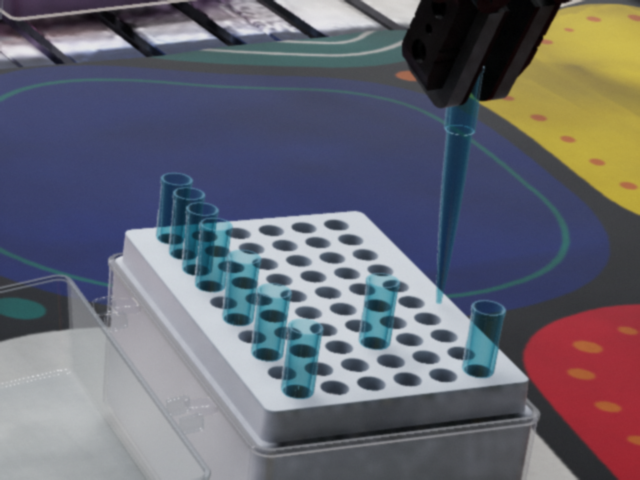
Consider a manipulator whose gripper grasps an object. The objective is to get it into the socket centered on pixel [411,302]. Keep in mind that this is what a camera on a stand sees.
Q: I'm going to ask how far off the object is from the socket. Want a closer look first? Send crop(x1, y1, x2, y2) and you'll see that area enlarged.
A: crop(380, 200, 530, 350)
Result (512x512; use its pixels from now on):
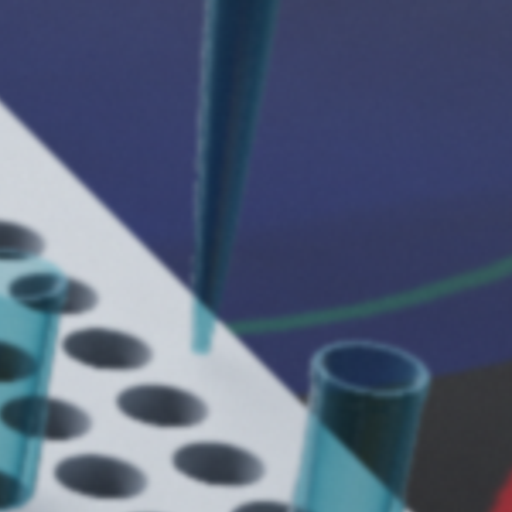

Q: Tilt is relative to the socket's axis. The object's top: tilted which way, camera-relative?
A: Away from the camera.

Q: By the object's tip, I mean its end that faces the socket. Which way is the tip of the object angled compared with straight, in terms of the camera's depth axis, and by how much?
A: Toward the camera, 2°

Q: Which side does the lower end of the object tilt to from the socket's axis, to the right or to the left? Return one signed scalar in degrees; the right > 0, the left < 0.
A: 1

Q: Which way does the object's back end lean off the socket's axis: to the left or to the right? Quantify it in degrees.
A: 1° left
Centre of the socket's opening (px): (108, 348)
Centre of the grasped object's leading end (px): (200, 351)
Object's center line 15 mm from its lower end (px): (220, 185)
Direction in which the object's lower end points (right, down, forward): [-0.09, 0.92, 0.38]
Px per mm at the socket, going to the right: 12.1
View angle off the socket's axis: 64°

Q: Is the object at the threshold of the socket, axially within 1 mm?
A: Yes
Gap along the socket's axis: 0.2 mm
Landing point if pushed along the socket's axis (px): (200, 354)
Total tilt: 2°
